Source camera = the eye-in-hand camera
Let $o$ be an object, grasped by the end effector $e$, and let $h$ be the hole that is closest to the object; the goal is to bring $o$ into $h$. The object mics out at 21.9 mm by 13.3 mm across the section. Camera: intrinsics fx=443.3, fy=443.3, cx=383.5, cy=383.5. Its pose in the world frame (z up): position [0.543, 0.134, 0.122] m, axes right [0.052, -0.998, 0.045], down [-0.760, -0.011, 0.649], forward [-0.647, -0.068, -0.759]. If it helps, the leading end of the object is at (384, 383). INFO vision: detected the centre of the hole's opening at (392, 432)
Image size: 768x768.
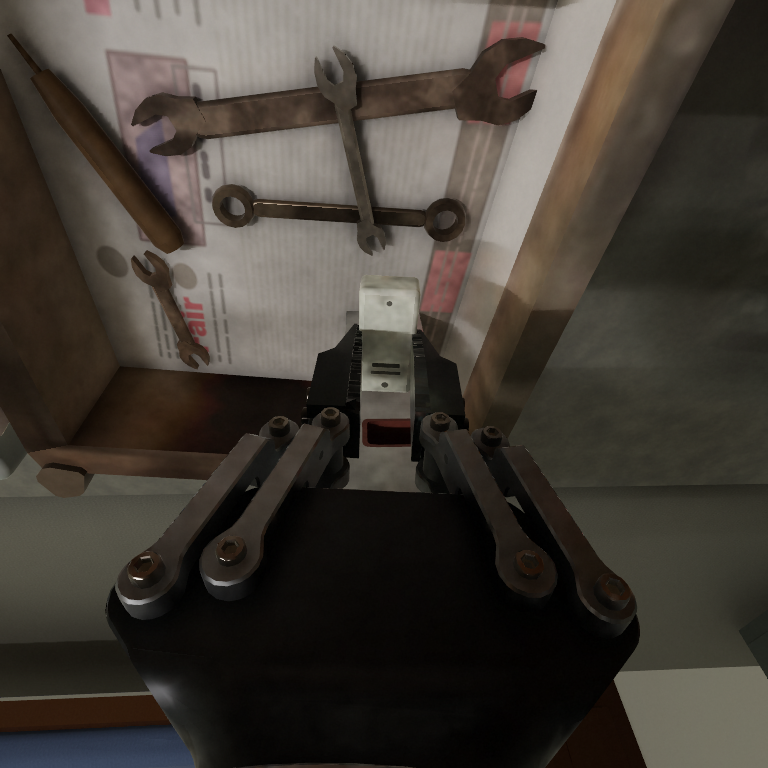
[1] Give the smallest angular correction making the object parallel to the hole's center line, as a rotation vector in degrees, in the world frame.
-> [0, -1, 0]
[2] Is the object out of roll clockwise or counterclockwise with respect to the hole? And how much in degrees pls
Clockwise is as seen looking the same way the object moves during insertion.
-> Clockwise, 4 degrees
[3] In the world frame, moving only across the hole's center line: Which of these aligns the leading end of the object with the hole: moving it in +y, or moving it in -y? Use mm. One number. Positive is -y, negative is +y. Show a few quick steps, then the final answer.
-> Move right ≈ 5.0 mm, along [0.02, -1.00, 0.09]
Move away from the camera ≈ -5.9 mm, along [0.00, -0.09, -1.00]
y: 5.0 × -1.0 + -5.9 × -0.09 = -4.5 mm
Answer: 4.5
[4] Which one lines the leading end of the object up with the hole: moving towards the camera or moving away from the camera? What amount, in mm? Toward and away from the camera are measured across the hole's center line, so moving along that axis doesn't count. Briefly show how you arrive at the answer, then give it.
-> Leading end at (384, 383), hole at (392, 432)
Gap along the axis ≈ 23.6 mm
Pushed straight in, it lands at (382, 422)
Its miss has a component of 9.3 px away from the camera
Scale that way ≈ 1.57 px/mm
Offset = 9.3 / 1.57 = 5.9 mm
Answer: Towards, 5.9 mm
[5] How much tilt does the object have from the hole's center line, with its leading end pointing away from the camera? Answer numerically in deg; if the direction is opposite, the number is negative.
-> -1
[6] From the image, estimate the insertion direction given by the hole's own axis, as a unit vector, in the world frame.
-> [-1.00, -0.02, 0.00]
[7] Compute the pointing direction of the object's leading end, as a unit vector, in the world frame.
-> [-1.00, -0.01, 0.01]
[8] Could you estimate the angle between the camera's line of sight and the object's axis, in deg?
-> 50 degrees
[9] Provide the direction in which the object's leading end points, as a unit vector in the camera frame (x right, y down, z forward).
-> [-0.04, 0.77, 0.64]
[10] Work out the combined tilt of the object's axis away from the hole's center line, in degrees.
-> 1 degree
